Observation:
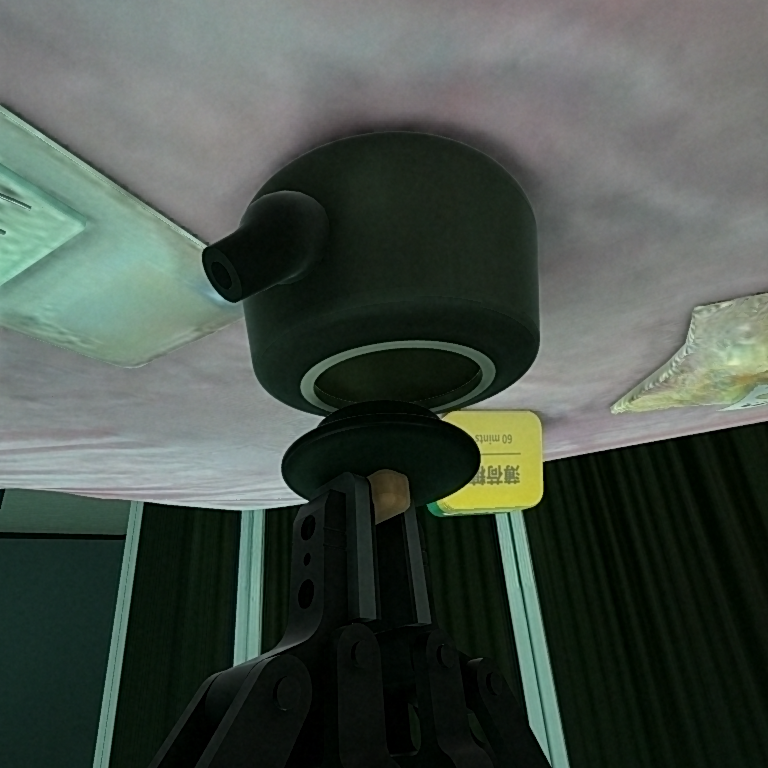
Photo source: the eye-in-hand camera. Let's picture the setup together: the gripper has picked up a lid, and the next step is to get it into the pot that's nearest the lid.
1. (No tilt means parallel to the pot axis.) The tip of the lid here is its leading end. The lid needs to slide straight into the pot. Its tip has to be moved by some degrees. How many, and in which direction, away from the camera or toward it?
15 degrees, toward the camera.
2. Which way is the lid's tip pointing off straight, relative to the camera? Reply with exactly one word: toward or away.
away
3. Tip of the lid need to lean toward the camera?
Yes
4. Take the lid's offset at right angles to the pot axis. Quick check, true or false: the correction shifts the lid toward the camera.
True
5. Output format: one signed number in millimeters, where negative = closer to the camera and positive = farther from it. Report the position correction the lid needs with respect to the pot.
-14.1
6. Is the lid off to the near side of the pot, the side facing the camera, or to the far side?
far
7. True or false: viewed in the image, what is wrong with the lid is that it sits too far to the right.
False
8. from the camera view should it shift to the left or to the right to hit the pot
to the right
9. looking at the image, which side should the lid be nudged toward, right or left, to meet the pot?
right
